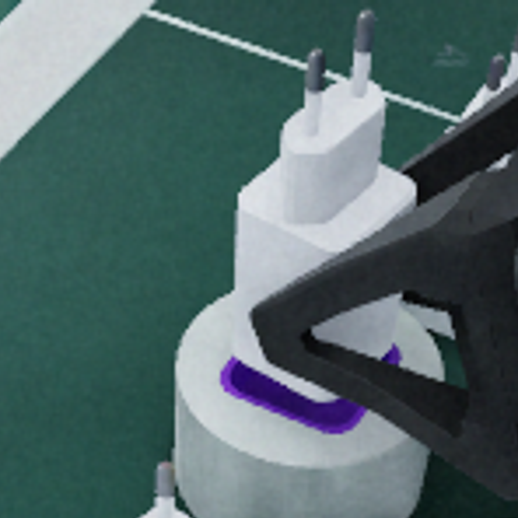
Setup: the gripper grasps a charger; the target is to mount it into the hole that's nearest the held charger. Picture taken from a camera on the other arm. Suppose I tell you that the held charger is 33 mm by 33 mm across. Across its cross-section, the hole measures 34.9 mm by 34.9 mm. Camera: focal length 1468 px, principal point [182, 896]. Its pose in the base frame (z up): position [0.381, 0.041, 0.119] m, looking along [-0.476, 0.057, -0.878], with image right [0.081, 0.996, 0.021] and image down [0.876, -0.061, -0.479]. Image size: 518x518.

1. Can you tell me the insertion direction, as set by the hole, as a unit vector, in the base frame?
[0.00, 0.00, -1.00]
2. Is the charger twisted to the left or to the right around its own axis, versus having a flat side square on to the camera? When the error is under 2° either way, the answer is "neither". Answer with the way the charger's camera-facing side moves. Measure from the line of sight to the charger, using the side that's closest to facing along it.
Left
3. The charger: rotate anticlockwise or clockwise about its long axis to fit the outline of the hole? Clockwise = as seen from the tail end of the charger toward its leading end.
Anticlockwise
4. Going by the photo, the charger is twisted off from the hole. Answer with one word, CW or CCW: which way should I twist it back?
CCW
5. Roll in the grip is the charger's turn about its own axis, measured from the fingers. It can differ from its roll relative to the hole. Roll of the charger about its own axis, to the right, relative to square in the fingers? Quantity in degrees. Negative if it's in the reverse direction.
-9
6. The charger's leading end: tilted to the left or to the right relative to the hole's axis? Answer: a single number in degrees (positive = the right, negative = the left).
+1
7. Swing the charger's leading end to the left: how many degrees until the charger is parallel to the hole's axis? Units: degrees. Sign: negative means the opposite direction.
+1
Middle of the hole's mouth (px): [310, 366]
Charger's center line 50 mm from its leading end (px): [330, 165]
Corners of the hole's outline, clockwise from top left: [280, 304], [399, 349], [342, 433], [220, 384]
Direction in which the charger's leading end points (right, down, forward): [0.00, 0.50, 0.87]
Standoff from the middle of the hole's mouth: 7 mm
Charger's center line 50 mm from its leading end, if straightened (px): [335, 168]
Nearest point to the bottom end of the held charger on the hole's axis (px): [313, 345]
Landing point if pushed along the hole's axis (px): [310, 368]
